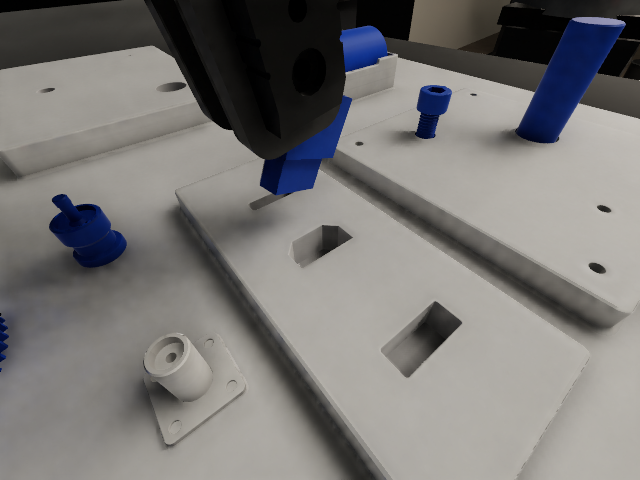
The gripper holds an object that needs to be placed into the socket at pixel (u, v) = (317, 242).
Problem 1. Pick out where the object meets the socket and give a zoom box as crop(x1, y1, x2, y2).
crop(210, 120, 390, 300)
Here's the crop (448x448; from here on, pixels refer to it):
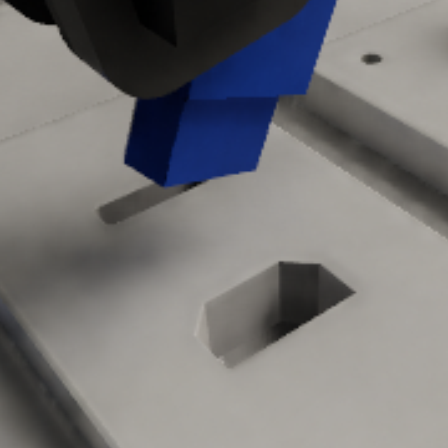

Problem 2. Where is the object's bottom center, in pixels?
(187, 163)

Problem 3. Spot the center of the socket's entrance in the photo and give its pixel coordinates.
(267, 304)

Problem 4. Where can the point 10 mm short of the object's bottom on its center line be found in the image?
(210, 77)

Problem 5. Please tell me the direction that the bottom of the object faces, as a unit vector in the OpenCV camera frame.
[-0.30, 0.83, 0.48]

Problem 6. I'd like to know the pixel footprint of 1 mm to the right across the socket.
8.5

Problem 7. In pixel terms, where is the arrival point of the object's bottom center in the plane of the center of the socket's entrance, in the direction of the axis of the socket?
(198, 251)

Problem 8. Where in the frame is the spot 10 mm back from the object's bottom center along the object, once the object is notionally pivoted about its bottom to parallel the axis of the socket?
(177, 82)

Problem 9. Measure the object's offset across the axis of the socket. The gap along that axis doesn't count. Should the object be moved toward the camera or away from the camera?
toward the camera

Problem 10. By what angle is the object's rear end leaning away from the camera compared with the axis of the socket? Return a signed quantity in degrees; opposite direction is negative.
+14

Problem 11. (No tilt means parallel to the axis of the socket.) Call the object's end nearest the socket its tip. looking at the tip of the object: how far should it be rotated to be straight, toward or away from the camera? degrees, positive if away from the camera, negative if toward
+14°

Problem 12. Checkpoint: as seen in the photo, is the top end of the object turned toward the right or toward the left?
right

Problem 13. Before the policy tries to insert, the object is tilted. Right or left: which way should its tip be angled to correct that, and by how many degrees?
Right, 20 degrees

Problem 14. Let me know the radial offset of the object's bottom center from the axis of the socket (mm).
13.0 mm
